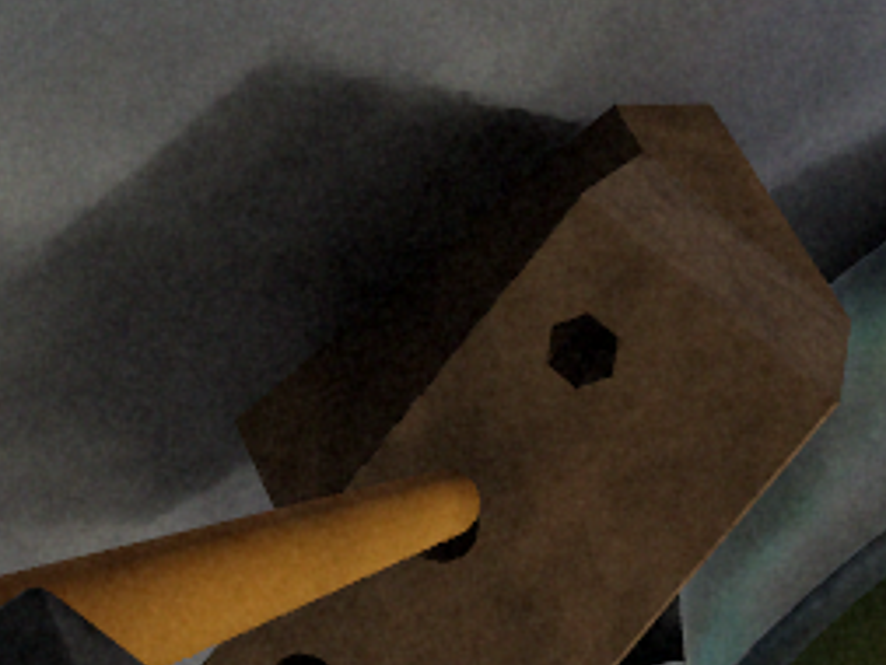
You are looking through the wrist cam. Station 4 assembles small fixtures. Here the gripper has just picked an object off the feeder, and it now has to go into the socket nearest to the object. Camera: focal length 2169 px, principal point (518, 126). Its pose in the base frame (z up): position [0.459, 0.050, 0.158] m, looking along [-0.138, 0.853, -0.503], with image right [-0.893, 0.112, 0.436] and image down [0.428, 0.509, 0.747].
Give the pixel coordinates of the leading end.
(450, 501)

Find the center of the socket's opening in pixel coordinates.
(440, 524)

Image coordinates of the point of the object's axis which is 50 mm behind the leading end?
(327, 543)

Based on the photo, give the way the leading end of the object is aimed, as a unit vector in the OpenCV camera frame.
[0.16, 0.11, 0.98]

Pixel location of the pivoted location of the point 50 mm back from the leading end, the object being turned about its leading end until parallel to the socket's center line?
(316, 657)

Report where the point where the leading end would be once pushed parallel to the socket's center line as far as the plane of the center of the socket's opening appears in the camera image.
(457, 493)

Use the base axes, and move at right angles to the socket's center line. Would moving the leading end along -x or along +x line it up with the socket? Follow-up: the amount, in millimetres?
+x, 2.8 mm

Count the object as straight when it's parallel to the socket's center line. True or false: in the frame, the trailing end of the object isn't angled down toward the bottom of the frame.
True

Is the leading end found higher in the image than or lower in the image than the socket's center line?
Higher

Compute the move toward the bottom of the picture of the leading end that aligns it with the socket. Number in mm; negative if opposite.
3.2

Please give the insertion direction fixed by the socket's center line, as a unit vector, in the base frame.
[-0.32, 0.82, -0.47]

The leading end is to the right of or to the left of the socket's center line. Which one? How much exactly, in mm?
Right, 1.7 mm

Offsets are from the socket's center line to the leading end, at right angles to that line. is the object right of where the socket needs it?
yes

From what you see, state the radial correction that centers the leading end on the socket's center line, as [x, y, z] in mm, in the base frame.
[2.8, 1.8, 1.3]

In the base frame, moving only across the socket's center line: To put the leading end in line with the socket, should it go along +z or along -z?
+z

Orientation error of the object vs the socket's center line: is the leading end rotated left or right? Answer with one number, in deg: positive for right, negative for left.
-1

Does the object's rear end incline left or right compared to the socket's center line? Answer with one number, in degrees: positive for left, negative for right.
-1

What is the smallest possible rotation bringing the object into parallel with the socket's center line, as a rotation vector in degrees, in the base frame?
[-8, 0, 6]
